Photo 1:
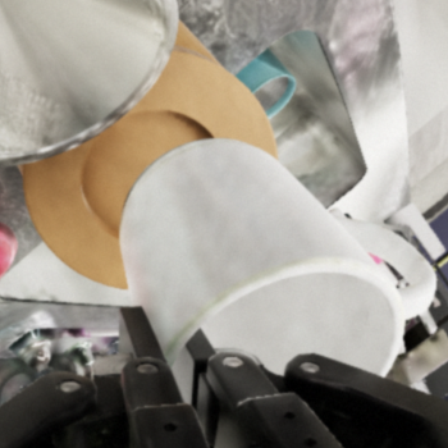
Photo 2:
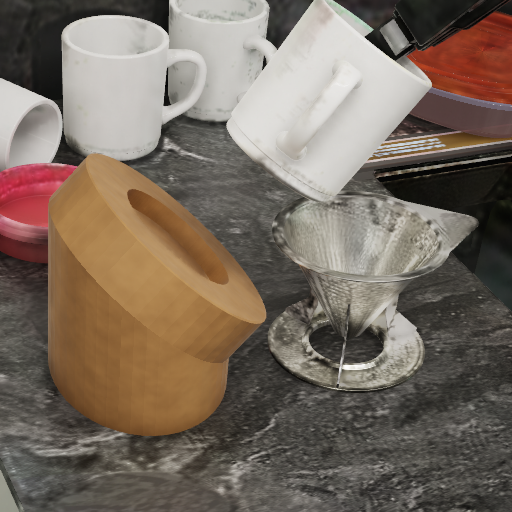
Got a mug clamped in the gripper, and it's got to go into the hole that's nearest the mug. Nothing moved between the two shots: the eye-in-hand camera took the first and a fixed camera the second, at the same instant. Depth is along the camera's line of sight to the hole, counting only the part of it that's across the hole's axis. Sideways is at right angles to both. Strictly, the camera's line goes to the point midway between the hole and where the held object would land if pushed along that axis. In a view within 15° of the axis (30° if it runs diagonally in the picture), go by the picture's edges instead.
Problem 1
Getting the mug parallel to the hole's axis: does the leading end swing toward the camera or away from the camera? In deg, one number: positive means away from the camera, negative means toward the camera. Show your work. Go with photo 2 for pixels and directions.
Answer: If it were straight, the mug would be seen about 81° from end-on
It's seen about 79° from end-on
Its tail end leans 81 - 79 = 2° toward the camera, so its leading end points away from the camera
=> -2
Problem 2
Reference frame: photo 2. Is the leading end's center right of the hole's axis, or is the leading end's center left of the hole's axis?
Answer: Right
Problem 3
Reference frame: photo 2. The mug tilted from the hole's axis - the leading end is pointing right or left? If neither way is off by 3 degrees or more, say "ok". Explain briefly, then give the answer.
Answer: Leading end at [276, 163]
50 mm back along its center line: [330, 94]
If it were straight, that would be at [336, 99]
The difference has a component of 7.9 px left
At about 1.78 px/mm, that's 7.9 / 1.78 = 4.4 mm
Its tail end leans asin(4.4 / 50) = 5° that way, so its leading end points right
=> Right
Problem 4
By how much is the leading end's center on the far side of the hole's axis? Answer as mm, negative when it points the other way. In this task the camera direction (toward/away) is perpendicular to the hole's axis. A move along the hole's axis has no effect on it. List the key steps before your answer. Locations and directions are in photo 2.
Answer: Photo 2: leading end at [276, 163], hole at [178, 236]
Photo 1: leading end at [206, 217], hole at [154, 181]
Let g be the gap along the axis, d the offset away from photo 2's camera, and s the offset to the right in photo 2
s ≈ 12.1 mm
In photo 2 it looks 68.0 mm out along the axis: 0.97 g + 0.23 d = 68.0
In photo 1 it looks 14.5 mm across the axis (right is positive): -0.96 d + 0.28 s = 14.5
Solving: g = 72.8 mm, d = -11.6 mm
=> -11.6
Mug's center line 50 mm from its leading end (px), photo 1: [244, 292]
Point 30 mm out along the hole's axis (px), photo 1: [163, 204]
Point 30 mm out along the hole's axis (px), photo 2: [212, 199]
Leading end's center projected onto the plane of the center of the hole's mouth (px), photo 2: [190, 254]
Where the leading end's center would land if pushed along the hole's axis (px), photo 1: [174, 157]
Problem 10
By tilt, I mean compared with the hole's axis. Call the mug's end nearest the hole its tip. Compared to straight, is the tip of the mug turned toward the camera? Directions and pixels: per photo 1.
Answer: Yes
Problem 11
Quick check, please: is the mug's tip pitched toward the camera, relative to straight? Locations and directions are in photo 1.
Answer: Yes
